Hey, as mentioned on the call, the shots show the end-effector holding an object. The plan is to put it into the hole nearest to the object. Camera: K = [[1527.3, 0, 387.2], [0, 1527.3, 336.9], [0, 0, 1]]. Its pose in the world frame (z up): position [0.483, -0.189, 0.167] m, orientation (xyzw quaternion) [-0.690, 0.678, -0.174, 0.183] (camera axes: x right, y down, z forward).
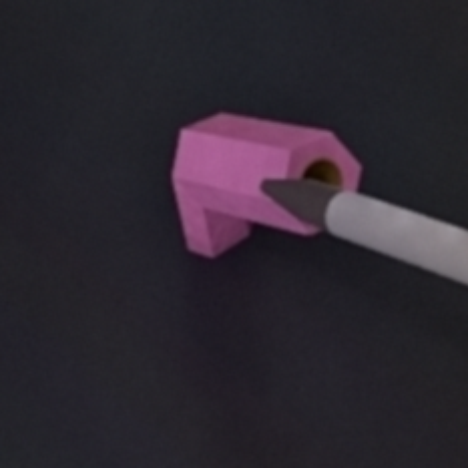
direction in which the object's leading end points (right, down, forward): [-0.66, -0.28, 0.70]
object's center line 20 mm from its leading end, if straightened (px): [376, 211]
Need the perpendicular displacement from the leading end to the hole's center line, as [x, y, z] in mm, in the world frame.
[3.2, -7.2, -4.8]
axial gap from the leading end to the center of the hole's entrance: 2.2 mm
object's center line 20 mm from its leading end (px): [386, 228]
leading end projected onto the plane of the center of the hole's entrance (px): [251, 182]
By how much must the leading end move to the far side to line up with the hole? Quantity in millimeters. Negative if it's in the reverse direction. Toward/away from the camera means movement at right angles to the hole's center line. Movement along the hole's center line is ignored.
9.1
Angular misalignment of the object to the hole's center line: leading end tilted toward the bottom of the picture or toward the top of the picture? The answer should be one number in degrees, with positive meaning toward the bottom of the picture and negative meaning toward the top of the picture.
-4
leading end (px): [262, 184]
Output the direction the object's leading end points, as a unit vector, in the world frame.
[0.58, 0.67, -0.47]
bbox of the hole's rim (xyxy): [301, 159, 340, 208]
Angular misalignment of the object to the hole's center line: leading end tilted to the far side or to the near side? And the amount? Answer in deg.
near side, 5 degrees
